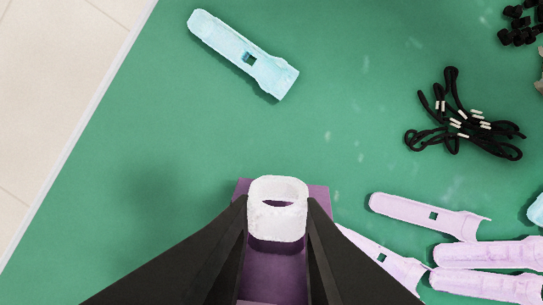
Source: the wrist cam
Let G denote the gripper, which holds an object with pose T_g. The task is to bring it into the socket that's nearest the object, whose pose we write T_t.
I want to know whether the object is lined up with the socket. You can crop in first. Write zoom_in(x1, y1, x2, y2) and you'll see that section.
zoom_in(190, 155, 340, 305)
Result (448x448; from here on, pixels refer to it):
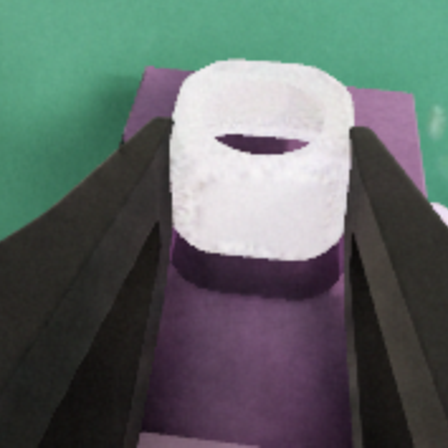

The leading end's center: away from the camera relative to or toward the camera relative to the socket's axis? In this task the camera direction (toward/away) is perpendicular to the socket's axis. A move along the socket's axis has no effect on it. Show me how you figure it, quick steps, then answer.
Leading end at (260, 188), socket at (258, 222)
Gap along the axis ≈ 12.2 mm
Pushed straight in, it lands at (255, 241)
Its miss has a component of 19.8 px toward the camera
Scale that way ≈ 4.76 px/mm
Offset = 19.8 / 4.76 = 4.2 mm
Final answer: Toward

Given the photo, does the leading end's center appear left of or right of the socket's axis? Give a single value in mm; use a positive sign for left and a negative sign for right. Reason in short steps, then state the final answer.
Leading end at (260, 188), socket at (258, 222)
Gap along the axis ≈ 12.2 mm
Pushed straight in, it lands at (255, 241)
Its miss has a component of 1.7 px left
Scale that way ≈ 6.03 px/mm
Offset = 1.7 / 6.03 = 0.3 mm
Final answer: 0.3
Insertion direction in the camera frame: [-0.05, 0.85, 0.53]
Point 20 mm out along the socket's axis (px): (266, 133)
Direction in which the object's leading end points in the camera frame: [-0.02, 0.85, 0.52]
